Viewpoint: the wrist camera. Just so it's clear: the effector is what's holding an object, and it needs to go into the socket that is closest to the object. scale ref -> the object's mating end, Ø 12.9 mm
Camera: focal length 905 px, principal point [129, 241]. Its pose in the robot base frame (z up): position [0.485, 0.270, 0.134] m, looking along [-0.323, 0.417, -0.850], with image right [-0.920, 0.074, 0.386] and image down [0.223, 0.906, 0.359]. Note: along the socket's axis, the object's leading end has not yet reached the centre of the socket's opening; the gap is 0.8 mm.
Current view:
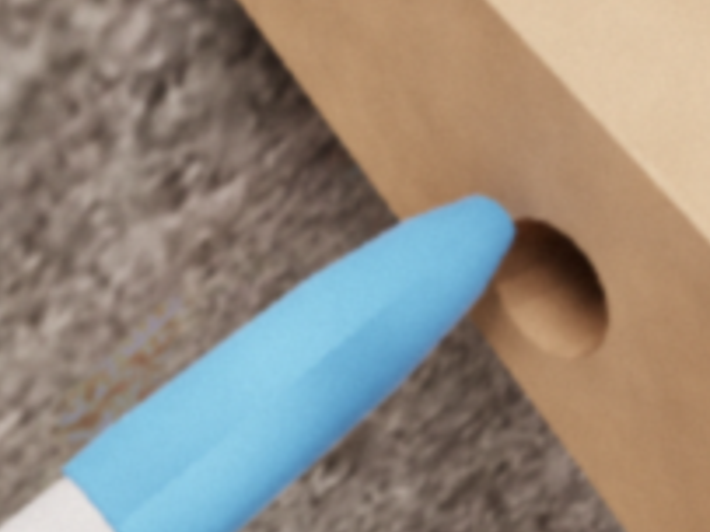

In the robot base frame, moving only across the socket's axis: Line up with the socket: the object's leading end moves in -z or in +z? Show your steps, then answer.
Move down in the image ≈ 8.4 mm, along [-0.10, 0.77, 0.63]
Move away from the camera ≈ -0.4 mm, along [-0.08, 0.62, -0.78]
z: 8.4 × 0.63 + -0.4 × -0.78 = 5.6 mm
Answer: +z

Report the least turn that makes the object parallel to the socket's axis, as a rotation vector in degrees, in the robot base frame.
[-1, 9, -11]

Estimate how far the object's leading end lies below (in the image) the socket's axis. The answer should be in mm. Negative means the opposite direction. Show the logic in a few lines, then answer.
Leading end at [496, 214], socket at [546, 288]
Gap along the axis ≈ 0.8 mm
Pushed straight in, it lands at [503, 211]
Its miss has a component of 88.2 px up in the image
Scale that way ≈ 10.49 px/mm
Offset = 88.2 / 10.49 = 8.4 mm
Answer: -8.4

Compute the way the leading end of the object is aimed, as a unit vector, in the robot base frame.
[-0.94, -0.31, -0.15]

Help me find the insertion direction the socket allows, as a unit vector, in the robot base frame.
[-0.99, -0.12, 0.00]

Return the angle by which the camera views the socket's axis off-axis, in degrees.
53°

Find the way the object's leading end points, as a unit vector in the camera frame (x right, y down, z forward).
[0.78, -0.55, 0.31]

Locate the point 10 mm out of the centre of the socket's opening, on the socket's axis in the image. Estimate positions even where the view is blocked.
[462, 326]
